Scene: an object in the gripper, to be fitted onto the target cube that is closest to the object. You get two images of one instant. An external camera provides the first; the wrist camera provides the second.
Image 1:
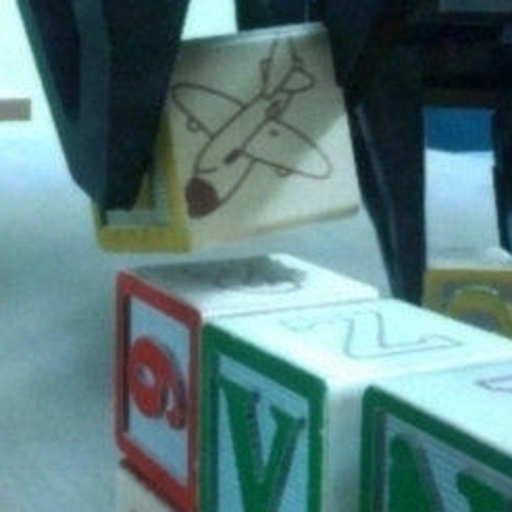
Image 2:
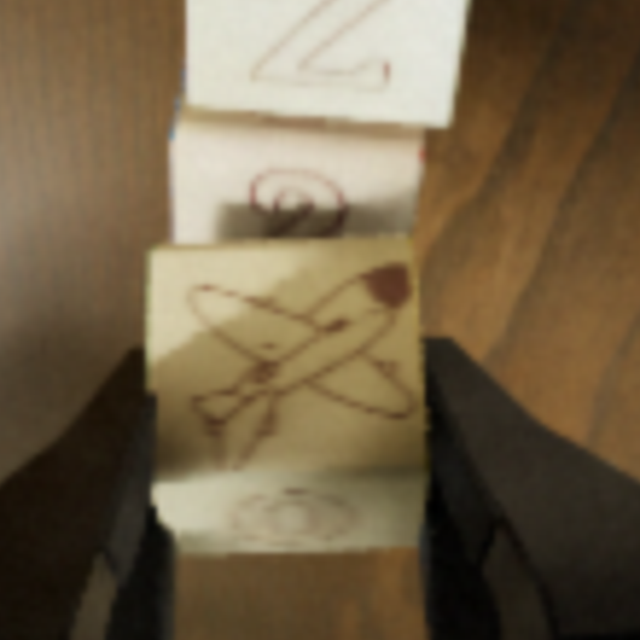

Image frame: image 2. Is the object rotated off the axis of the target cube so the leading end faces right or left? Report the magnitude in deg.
left, 7°

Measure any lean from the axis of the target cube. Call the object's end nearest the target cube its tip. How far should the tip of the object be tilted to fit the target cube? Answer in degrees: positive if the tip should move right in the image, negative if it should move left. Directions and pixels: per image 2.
+7°

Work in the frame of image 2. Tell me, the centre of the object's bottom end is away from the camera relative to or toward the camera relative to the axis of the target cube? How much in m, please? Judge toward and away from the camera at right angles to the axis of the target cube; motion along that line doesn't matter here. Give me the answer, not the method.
away, 0.0062 m

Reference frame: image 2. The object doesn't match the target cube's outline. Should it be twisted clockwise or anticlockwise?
clockwise

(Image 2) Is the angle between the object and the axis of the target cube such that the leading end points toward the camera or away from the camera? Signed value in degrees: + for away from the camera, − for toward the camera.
-10
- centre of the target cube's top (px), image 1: [244, 276]
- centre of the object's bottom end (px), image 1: [226, 235]
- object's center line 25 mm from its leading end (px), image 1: [200, 76]
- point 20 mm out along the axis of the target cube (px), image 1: [246, 144]
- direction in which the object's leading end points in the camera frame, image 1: [0.16, 0.99, 0.01]
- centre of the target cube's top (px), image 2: [292, 227]
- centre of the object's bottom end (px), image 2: [286, 290]
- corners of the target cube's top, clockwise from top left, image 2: [168, 137], [427, 160], [403, 307], [172, 285]
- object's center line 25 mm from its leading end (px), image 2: [291, 480]
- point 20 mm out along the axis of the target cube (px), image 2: [278, 361]
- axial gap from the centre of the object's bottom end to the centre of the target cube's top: 0.0052 m
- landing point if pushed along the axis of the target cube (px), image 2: [289, 258]
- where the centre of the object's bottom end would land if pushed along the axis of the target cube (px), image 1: [226, 268]
